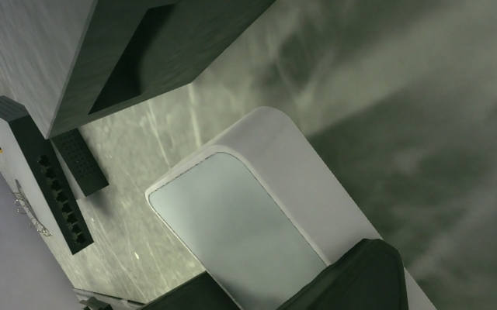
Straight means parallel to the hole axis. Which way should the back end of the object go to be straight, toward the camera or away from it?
Toward the camera, by 3°.

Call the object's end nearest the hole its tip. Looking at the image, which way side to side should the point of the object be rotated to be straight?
Right

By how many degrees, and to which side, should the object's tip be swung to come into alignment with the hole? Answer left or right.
9 degrees, right

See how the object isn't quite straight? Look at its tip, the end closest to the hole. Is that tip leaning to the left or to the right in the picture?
Left
